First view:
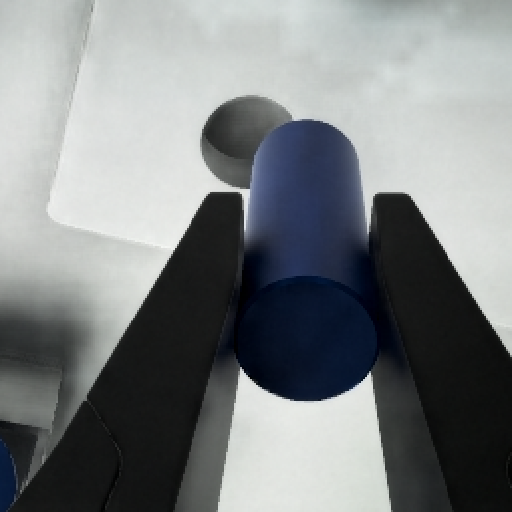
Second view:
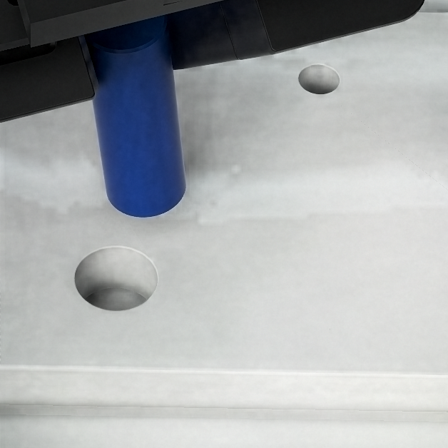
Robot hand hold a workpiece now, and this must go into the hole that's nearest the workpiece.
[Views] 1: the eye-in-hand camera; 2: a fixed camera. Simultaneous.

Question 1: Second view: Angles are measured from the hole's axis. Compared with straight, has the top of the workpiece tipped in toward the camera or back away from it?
It has tipped 2 degrees in toward the camera.
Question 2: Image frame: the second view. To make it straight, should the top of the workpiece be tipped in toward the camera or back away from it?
It should be tipped 2 degrees back away from the camera.
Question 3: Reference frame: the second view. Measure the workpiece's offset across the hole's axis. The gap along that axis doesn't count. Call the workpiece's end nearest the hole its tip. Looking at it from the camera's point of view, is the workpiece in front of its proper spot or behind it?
behind
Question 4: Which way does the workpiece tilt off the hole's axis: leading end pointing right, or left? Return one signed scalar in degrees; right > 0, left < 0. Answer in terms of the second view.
6
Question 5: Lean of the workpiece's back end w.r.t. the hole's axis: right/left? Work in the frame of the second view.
left
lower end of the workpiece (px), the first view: [306, 168]
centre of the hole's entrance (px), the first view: [250, 143]
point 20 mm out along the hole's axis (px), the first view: [258, 189]
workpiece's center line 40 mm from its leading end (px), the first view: [306, 301]
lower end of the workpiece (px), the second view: [146, 187]
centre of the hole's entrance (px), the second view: [116, 277]
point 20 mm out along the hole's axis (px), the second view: [117, 214]
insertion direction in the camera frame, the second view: [-0.09, 0.66, 0.74]
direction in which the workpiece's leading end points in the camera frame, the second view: [0.02, 0.64, 0.77]
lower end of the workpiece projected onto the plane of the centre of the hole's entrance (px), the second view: [144, 256]
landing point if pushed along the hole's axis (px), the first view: [292, 120]
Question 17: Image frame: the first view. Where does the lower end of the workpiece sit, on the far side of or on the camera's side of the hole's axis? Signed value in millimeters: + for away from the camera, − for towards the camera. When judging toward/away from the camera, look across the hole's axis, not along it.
-2.4
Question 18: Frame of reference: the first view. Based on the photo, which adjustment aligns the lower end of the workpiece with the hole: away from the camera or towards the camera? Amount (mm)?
away, 2.4 mm
